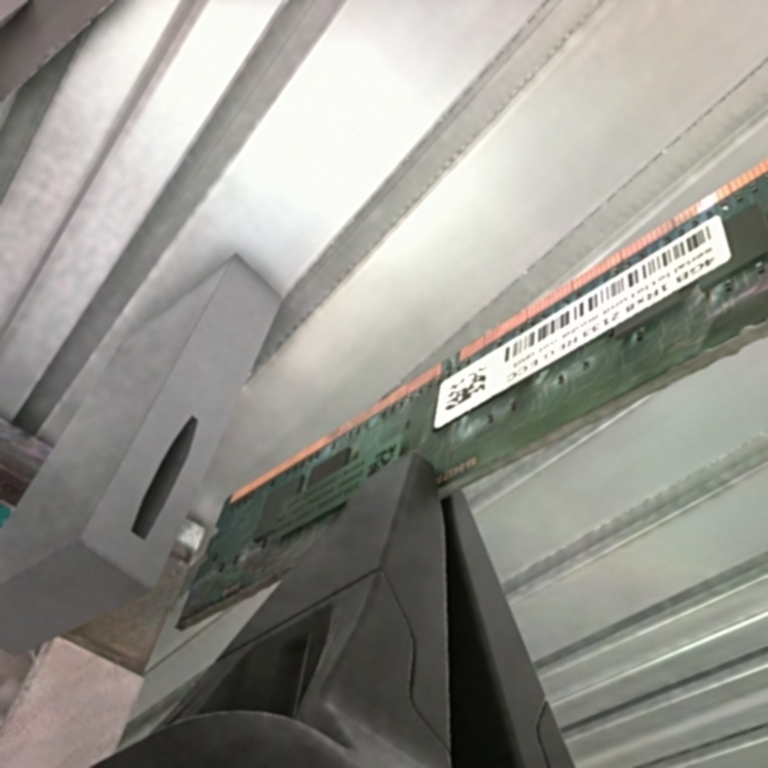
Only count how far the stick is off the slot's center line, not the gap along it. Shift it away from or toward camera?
Away
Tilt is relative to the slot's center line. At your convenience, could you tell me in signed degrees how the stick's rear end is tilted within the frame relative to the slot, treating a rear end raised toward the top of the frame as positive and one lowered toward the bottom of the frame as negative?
+3°
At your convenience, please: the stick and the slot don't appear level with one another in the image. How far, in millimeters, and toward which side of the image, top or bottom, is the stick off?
Toward the bottom, 18.4 mm
